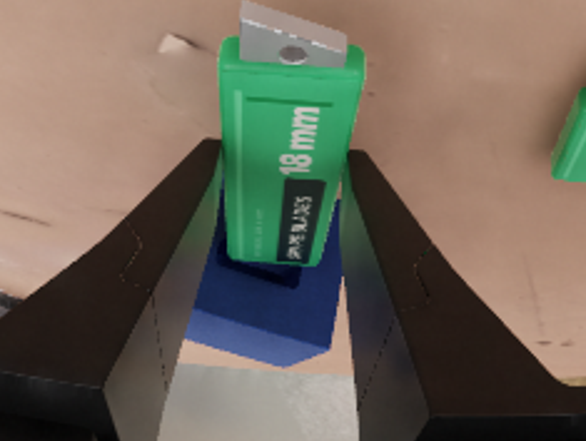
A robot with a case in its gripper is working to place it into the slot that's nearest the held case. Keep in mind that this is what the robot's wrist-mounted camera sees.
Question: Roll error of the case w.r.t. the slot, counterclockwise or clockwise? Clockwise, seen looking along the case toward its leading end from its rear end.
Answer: counterclockwise
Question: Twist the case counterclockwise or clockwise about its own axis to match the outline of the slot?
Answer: clockwise
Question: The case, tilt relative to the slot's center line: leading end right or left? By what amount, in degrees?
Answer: right, 20°
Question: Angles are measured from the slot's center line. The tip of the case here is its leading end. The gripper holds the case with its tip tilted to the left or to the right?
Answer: The tip is tilted to the right.
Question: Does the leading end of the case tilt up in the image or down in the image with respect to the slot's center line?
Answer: down
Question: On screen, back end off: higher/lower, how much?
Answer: Higher, 3°
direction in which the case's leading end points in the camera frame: [0.02, 0.56, 0.82]
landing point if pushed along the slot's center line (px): [260, 262]
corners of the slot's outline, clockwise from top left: [220, 236], [302, 264], [297, 290], [214, 263]
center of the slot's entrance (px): [259, 264]
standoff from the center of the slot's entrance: 11.0 mm
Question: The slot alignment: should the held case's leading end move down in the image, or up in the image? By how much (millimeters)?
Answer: down, 0.4 mm
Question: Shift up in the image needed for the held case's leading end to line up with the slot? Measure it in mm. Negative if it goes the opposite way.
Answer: -0.4
